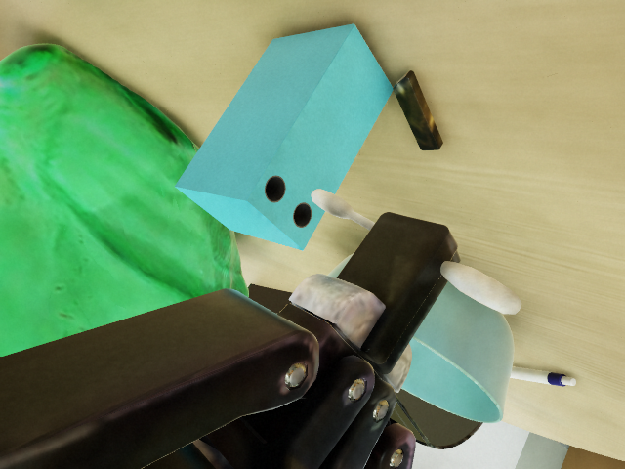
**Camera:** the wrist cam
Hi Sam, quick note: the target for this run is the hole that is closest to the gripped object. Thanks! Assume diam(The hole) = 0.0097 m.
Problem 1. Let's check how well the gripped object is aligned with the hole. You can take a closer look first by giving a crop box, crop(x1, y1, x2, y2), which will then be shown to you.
crop(170, 80, 360, 270)
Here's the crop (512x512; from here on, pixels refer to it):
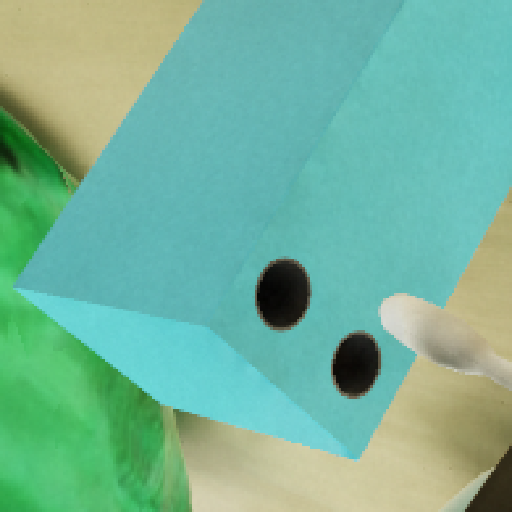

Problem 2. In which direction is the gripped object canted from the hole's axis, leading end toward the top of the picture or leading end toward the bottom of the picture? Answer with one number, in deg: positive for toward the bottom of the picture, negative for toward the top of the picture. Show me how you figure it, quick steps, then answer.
Leading end at x=388, y=307
20 mm back along its center line: x=479, y=358
If it were straight, that would be at x=507, y=326
The difference has a component of 36.0 px toward the bottom of the picture
At about 8.67 px/mm, that's 36.0 / 8.67 = 4.2 mm
Its back end leans asin(4.2 / 20) = 12° that way, so its leading end points toward the top of the picture
Answer: -12

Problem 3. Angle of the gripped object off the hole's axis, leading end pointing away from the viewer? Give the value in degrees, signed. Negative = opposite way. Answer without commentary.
9

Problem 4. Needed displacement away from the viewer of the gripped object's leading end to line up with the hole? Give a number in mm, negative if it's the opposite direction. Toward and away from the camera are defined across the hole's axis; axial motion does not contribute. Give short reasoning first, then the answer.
Leading end at x=388, y=307, hole at x=283, y=294
Gap along the axis ≈ 28.0 mm
Pushed straight in, it lands at x=252, y=285
Its miss has a component of 32.2 px toward the viewer
Scale that way ≈ 5.37 px/mm
Offset = 32.2 / 5.37 = 6.0 mm
Answer: 6.0

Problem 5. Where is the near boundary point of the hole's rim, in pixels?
x=257, y=290

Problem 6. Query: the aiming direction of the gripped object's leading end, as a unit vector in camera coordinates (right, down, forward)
[-0.52, -0.36, 0.77]
